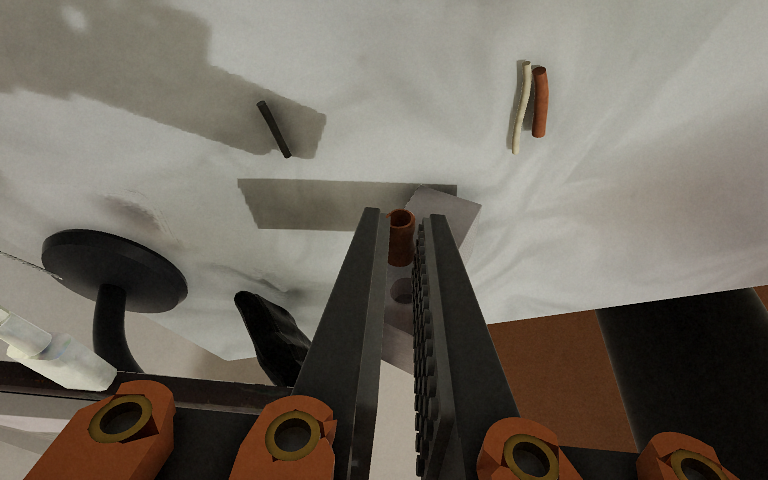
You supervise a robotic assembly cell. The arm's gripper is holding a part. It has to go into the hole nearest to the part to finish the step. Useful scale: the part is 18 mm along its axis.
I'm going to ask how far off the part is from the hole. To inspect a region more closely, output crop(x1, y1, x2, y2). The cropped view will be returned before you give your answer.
crop(310, 200, 460, 350)
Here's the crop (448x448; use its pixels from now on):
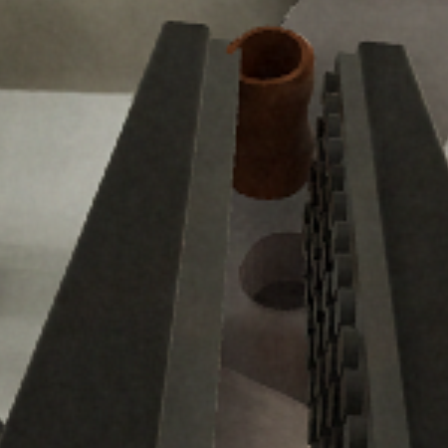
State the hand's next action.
Move the part 1.7 mm right and 1.8 mm closer to the camera. Then slide it straight in.
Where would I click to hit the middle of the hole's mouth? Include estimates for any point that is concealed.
(288, 270)
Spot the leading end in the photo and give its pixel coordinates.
(271, 173)
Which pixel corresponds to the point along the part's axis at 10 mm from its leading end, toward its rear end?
(269, 109)
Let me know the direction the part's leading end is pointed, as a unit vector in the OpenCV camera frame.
[0.04, 0.65, 0.76]
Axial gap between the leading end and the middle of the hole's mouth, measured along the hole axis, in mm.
15.5 mm
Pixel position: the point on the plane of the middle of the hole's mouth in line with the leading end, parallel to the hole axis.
(273, 256)
